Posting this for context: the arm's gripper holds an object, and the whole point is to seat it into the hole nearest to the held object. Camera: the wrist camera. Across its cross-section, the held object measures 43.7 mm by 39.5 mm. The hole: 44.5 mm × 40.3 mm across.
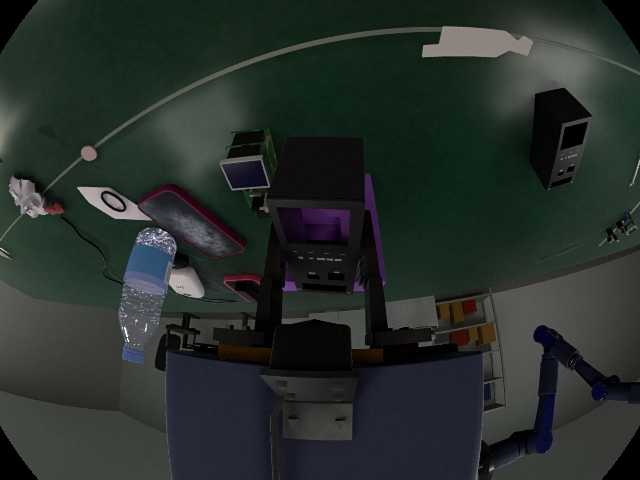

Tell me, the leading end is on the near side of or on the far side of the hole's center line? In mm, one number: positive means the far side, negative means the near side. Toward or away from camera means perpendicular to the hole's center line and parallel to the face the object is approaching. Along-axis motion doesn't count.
-25

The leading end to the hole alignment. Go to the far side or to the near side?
far side

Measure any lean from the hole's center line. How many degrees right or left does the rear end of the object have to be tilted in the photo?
5.9° right.

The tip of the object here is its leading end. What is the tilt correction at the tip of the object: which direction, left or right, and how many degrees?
Left, 5.9°

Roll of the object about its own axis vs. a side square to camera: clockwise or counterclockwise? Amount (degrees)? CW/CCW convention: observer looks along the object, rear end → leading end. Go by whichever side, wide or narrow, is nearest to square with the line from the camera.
9.1° clockwise

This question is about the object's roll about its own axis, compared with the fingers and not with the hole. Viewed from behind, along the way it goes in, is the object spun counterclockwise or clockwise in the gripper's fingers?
clockwise

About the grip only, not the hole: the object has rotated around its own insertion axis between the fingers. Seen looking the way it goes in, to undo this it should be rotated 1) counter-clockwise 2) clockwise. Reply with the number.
1

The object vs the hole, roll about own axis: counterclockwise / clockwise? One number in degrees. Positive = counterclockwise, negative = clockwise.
-6.4

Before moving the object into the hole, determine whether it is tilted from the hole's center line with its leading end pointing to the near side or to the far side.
near side

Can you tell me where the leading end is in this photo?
(327, 266)

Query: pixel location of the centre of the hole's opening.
(316, 238)

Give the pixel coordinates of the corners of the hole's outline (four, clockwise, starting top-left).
(293, 215), (340, 216), (342, 264), (290, 263)

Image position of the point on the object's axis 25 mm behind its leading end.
(326, 248)

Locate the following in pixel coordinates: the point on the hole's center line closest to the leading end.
(316, 235)

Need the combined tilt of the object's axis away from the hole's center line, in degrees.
6.7
